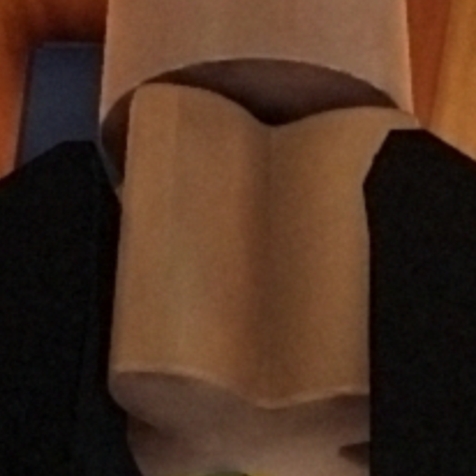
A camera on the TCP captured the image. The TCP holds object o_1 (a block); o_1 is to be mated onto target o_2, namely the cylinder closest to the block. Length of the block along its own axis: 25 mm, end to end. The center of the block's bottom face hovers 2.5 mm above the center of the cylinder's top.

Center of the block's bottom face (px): [255, 164]
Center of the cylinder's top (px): [256, 144]
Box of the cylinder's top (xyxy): [99, 59, 414, 216]
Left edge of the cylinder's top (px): [97, 142]
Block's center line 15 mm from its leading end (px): [251, 321]
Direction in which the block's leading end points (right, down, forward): [0.03, -0.79, 0.61]
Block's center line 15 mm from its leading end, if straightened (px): [253, 322]
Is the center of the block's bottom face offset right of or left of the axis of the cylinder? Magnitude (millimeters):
0.0 mm
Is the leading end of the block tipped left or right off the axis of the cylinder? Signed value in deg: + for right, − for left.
+1
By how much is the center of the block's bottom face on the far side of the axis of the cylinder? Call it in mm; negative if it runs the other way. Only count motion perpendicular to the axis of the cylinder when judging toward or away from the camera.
-0.8
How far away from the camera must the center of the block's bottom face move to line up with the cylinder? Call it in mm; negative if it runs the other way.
+0.8
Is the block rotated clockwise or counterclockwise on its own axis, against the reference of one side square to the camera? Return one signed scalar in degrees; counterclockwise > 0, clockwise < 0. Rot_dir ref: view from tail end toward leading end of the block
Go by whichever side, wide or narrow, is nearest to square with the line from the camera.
-10
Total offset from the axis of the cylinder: 0.8 mm
